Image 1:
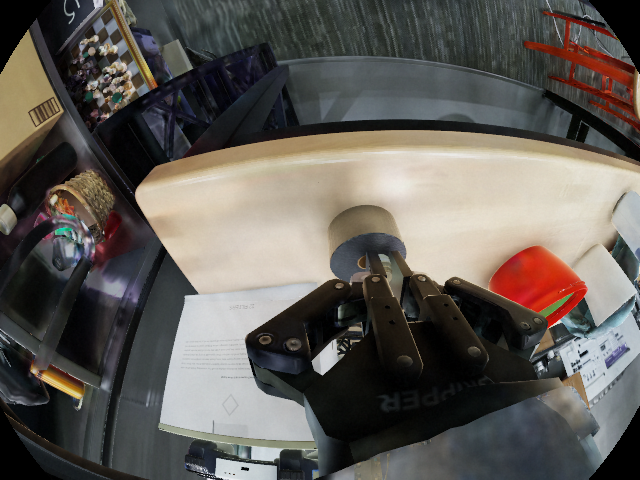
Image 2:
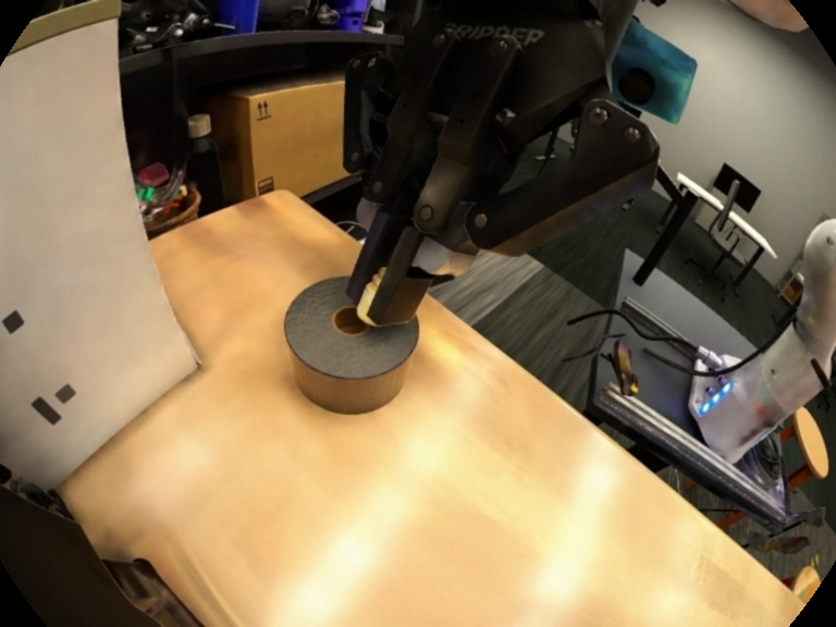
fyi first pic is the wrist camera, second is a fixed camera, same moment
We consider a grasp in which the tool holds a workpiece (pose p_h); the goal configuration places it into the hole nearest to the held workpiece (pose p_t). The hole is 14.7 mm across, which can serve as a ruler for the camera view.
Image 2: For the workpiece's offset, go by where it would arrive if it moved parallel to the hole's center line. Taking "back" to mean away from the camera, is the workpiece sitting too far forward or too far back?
too far forward
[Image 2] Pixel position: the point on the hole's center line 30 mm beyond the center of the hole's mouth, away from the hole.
[356, 263]
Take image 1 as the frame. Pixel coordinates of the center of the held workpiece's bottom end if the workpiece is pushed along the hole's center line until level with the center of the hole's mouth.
[378, 256]
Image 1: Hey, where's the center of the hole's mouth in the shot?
[368, 261]
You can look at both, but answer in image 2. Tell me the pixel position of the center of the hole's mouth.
[352, 320]
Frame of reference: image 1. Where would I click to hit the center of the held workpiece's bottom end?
[380, 262]
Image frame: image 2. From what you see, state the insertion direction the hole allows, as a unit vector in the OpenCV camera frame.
[-0.19, 0.68, 0.71]
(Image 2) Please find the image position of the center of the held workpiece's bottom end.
[372, 317]
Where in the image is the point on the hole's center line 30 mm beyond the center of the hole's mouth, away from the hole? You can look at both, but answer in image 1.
[376, 297]
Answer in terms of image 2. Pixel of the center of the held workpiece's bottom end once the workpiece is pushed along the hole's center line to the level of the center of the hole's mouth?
[371, 325]
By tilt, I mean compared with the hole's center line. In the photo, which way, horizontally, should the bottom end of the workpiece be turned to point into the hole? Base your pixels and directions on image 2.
Right
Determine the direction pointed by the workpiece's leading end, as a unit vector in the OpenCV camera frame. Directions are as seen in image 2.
[-0.39, 0.82, 0.41]
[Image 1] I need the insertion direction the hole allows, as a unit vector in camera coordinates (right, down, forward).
[-0.04, -0.70, 0.71]
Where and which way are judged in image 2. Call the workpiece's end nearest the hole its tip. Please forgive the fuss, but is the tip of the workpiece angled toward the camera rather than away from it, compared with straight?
Yes
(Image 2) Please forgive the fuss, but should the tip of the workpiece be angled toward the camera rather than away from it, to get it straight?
No
